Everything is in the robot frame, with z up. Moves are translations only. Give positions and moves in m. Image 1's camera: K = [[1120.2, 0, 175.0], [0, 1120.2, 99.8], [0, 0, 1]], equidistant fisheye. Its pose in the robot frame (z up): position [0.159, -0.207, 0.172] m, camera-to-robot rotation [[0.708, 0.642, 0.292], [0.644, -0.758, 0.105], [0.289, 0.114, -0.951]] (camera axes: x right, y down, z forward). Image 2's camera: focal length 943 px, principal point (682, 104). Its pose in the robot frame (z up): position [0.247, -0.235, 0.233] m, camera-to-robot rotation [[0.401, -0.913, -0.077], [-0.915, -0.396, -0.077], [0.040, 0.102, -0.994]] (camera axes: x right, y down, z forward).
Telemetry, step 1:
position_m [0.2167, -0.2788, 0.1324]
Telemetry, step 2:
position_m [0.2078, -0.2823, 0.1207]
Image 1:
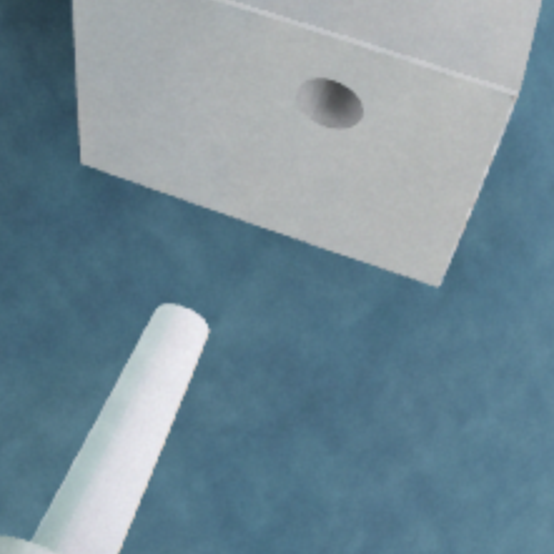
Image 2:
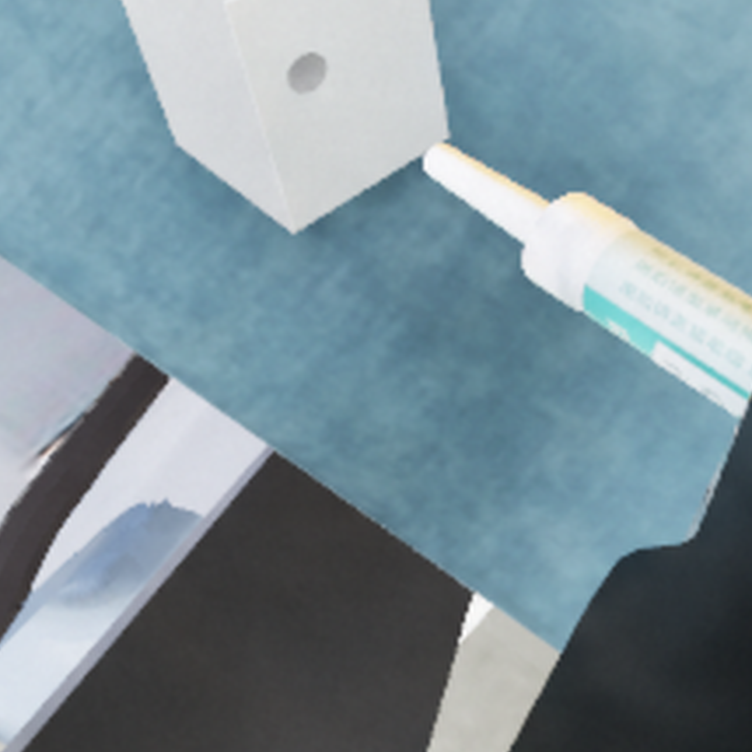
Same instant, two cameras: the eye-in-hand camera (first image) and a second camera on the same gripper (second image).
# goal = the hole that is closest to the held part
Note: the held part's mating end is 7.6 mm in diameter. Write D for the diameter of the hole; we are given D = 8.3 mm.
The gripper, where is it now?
[0.2078, -0.2823, 0.1207]

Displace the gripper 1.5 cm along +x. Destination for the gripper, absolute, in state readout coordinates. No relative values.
[0.2228, -0.2823, 0.1207]

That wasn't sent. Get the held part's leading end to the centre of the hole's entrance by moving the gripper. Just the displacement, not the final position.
[0.0025, 0.0298, -0.0127]
